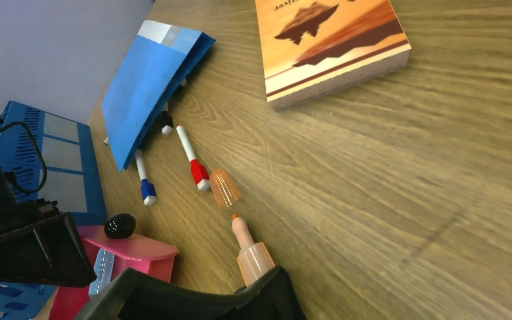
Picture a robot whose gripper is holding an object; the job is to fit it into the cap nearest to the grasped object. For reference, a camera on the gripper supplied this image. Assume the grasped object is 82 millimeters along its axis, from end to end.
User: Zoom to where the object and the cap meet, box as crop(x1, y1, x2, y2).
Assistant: crop(180, 160, 280, 260)
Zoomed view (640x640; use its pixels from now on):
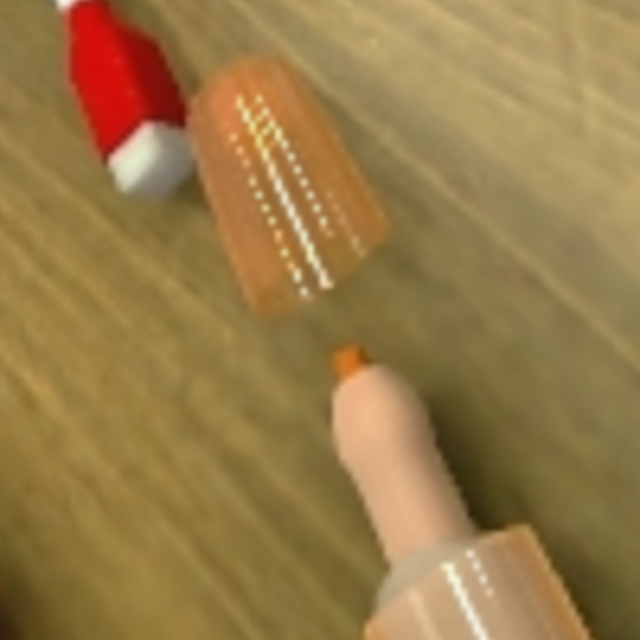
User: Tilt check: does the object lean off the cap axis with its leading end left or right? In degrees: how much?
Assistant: right, 2 degrees
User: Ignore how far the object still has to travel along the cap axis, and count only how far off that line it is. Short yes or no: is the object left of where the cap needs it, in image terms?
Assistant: Yes
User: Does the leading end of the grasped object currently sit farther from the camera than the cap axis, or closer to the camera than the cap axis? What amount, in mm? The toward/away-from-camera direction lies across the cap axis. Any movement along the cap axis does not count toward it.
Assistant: Can't tell exactly from this view: somewhere between 9.0 mm closer and 2.0 mm farther. I'd look again from closer, or from another side.
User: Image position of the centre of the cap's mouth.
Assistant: (320,269)
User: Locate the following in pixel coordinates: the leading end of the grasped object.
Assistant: (344,346)
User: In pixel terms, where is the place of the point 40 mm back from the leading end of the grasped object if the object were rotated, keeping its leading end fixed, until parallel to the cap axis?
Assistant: (478,626)
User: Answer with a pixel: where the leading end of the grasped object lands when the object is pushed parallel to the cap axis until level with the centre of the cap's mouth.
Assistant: (307,268)
